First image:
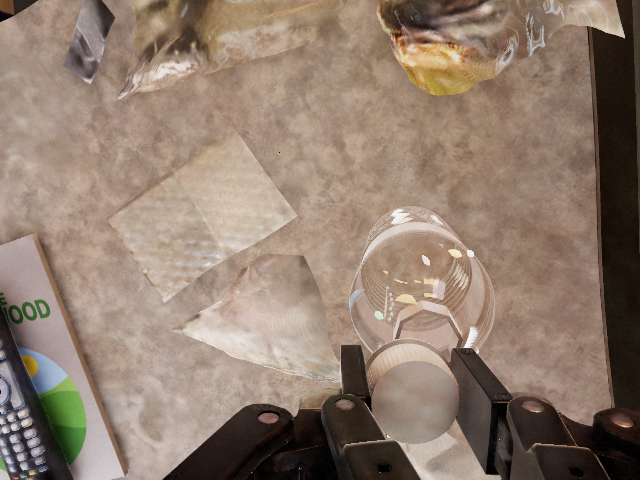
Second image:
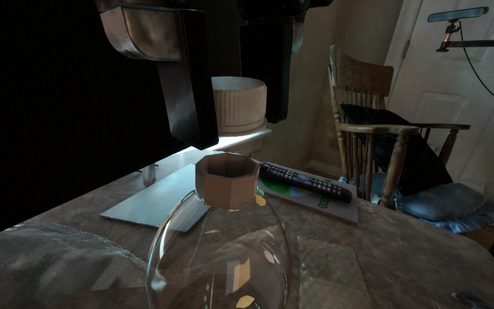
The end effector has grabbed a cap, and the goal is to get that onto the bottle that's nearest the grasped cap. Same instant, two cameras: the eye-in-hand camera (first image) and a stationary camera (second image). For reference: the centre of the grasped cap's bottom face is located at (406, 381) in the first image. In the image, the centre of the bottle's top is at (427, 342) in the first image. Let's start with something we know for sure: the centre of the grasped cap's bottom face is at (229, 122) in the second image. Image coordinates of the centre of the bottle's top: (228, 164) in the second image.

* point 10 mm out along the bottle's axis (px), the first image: (429, 352)
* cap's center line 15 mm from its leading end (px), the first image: (414, 402)
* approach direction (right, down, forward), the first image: [0.15, -0.16, 0.98]
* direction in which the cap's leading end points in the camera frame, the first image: [0.00, -0.12, 0.99]
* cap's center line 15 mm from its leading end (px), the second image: (228, 83)
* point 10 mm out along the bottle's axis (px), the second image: (230, 139)
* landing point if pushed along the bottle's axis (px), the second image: (227, 152)
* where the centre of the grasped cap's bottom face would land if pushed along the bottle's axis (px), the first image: (405, 365)

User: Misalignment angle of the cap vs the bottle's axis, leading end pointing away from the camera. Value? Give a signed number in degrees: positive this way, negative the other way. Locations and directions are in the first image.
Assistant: 1

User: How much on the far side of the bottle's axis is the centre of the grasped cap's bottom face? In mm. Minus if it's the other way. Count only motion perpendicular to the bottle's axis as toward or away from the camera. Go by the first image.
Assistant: 8.1

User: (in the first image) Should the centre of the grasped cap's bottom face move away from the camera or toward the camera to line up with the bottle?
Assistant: toward

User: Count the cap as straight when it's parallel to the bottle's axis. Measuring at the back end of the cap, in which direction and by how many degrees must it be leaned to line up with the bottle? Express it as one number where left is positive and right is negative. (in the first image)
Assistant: +9°

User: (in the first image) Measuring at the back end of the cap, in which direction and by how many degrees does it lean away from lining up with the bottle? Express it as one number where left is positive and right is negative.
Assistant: -9°
